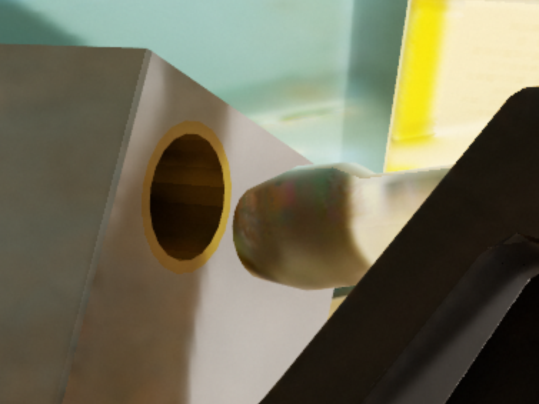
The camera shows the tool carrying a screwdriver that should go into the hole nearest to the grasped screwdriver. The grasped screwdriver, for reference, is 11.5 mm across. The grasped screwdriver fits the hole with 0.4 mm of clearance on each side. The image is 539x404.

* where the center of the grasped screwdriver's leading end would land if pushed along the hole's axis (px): [185, 225]
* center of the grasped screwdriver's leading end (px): [264, 232]
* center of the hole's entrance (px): [188, 197]
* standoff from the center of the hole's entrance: 8.9 mm
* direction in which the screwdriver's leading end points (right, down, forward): [-0.82, 0.09, 0.56]
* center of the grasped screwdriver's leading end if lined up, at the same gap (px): [267, 203]
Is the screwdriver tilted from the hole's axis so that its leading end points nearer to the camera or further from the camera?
further
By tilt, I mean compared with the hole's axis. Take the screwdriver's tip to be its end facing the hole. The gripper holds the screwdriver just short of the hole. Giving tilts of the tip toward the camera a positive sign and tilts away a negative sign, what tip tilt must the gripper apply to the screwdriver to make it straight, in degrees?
+8.5°
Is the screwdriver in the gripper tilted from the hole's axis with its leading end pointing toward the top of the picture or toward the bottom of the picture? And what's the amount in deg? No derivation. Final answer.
8.7° down
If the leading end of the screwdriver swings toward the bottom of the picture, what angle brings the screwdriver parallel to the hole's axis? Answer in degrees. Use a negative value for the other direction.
-8.7
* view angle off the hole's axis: 55.0°
